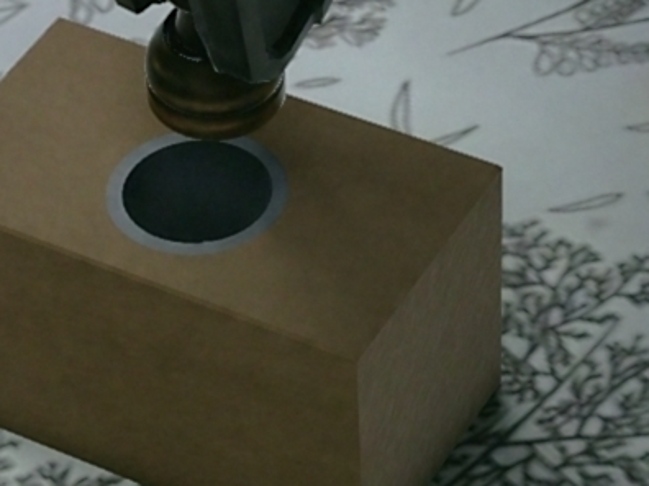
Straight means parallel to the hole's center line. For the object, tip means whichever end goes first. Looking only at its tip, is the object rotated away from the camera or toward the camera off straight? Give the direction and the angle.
Away from the camera, 5°
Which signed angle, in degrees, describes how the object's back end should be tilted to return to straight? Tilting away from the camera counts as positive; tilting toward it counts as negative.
+5°
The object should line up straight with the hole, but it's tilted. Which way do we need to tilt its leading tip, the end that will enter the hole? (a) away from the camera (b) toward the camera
b
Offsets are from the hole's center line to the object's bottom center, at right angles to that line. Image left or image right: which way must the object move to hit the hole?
Image left
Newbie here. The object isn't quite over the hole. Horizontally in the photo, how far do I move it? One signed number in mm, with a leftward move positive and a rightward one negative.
+3.1 mm
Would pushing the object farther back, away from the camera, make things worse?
Yes
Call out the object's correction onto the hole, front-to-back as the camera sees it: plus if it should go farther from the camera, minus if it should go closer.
-7.5 mm
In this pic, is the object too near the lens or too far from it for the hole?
Too far
